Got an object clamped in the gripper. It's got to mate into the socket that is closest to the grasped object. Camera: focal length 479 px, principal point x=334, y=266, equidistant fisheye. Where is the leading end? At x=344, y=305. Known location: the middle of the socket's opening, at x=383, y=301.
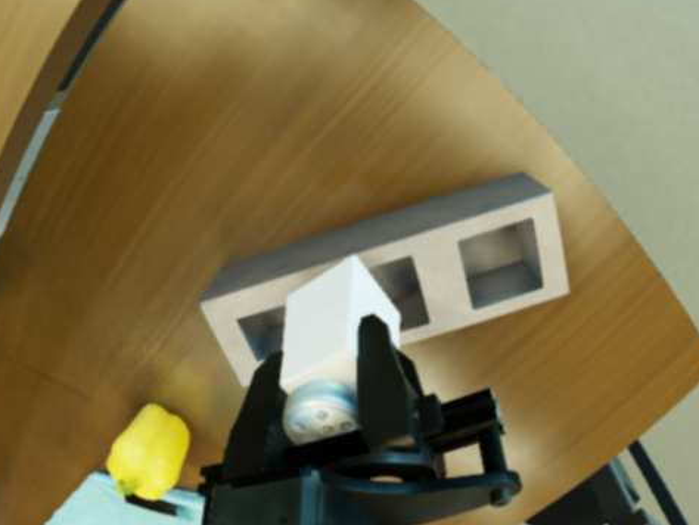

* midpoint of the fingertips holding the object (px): x=333, y=350
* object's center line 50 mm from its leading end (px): x=339, y=387
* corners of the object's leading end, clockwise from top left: x=284, y=297, x=354, y=252, x=402, y=313, x=334, y=351
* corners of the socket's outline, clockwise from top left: x=332, y=279, x=411, y=254, x=432, y=322, x=358, y=344
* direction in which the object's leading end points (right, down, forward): [0.05, -0.47, 0.88]
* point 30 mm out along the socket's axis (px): x=387, y=336
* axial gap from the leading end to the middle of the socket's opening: 15.2 mm
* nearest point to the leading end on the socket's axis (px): x=385, y=318
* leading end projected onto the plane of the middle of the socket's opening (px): x=345, y=289

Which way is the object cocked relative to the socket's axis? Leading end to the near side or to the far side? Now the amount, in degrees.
near side, 5°

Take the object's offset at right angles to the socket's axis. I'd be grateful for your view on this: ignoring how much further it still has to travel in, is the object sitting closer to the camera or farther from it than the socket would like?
closer

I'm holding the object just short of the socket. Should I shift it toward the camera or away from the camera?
I should shift it away from the camera.

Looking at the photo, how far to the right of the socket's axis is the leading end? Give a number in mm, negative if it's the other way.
-17.2

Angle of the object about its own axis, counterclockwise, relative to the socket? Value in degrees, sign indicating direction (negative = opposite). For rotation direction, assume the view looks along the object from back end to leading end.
+17

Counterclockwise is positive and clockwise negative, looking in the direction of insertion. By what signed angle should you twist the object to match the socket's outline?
-17°
